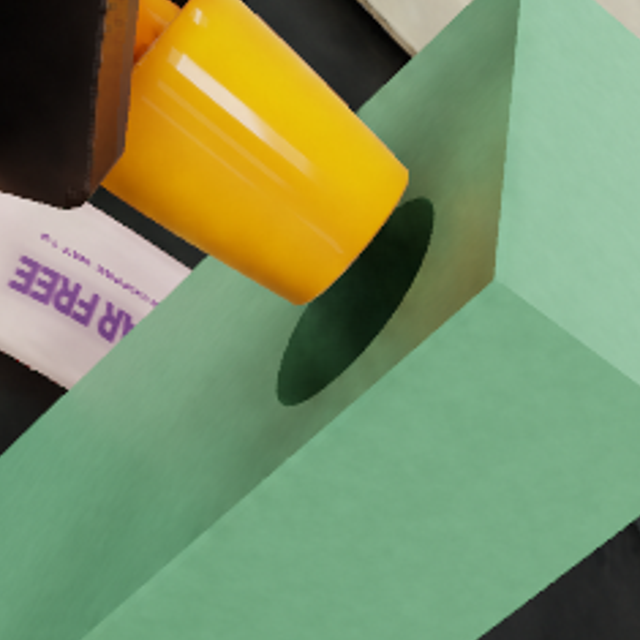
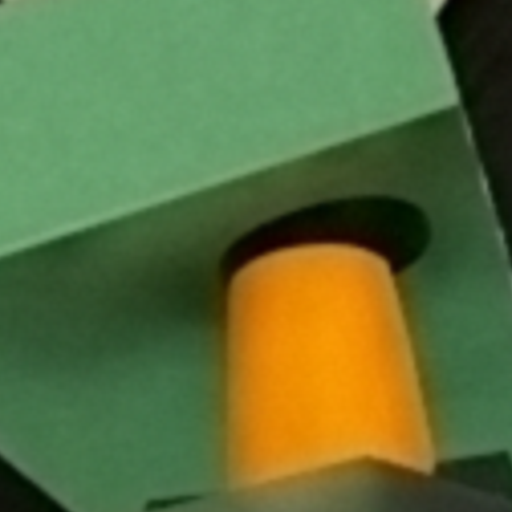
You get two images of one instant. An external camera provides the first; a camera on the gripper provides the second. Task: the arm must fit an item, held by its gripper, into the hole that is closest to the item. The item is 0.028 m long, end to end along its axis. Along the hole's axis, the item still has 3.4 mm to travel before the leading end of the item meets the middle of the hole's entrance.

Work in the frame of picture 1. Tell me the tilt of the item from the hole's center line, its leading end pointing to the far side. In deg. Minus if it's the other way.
-7
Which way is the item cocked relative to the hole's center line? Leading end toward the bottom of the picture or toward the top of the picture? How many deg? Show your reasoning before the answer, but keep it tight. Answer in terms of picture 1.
Leading end at (354, 239)
20 mm back along its center line: (168, 88)
If it were straight, that would be at (162, 100)
The difference has a component of 14.3 px toward the top of the picture
At about 12.34 px/mm, that's 14.3 / 12.34 = 1.2 mm
Its tail end leans asin(1.2 / 20) = 3° that way, so its leading end points toward the bottom of the picture
So: down, 3°
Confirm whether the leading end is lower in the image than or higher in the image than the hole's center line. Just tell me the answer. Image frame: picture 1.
higher
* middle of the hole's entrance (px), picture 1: (354, 298)
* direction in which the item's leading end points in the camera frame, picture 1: [0.72, 0.64, 0.27]
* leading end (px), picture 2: (309, 275)
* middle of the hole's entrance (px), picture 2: (325, 254)
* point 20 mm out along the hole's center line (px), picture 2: (378, 444)
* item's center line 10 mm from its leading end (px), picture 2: (321, 375)
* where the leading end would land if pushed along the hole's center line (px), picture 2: (300, 243)
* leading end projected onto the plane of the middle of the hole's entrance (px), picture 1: (385, 262)
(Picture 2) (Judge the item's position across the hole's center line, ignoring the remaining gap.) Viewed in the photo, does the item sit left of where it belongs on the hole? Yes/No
Yes
